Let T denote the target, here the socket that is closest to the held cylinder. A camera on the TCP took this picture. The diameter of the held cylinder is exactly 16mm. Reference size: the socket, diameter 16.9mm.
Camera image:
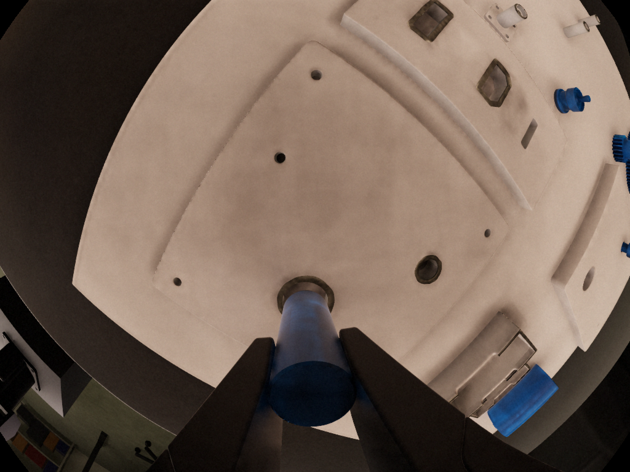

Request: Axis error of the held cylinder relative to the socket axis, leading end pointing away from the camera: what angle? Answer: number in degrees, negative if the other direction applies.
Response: 14
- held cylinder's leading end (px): (305, 311)
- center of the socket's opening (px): (305, 302)
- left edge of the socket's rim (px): (282, 303)
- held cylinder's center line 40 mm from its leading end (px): (310, 372)
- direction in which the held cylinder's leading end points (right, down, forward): [-0.06, -0.04, 1.00]
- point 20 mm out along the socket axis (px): (306, 335)
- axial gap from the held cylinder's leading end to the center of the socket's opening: 6.0 mm
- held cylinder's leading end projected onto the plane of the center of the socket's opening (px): (305, 302)
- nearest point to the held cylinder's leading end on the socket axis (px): (305, 310)
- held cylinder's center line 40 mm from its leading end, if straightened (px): (310, 403)
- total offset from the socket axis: 0.1 mm
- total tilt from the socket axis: 14 degrees
